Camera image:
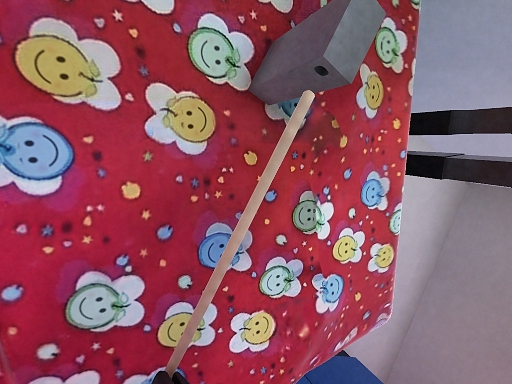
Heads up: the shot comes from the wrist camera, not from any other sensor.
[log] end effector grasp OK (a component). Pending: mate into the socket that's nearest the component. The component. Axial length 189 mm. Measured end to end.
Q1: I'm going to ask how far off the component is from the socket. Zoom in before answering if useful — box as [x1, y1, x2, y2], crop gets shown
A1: [230, 60, 370, 200]
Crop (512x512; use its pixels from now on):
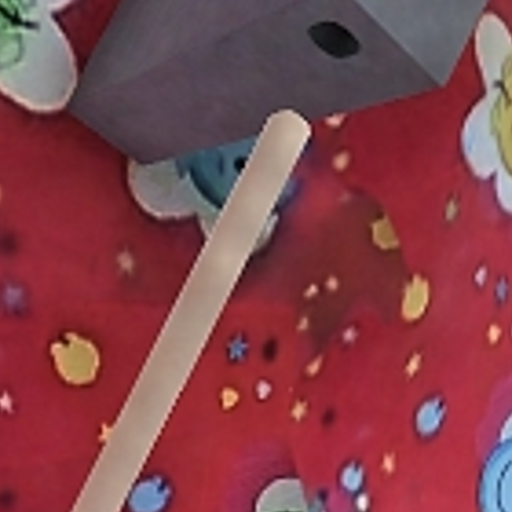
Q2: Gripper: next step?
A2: Move the component 0.25 cm closer to the camera. Then push it straight in.
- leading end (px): (292, 120)
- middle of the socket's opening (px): (334, 39)
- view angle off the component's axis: 65°
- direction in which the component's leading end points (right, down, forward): [0.45, -0.89, 0.03]
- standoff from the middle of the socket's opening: 0.94 cm
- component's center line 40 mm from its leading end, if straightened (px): (139, 425)
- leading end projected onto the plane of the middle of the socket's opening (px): (327, 50)
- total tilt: 1°
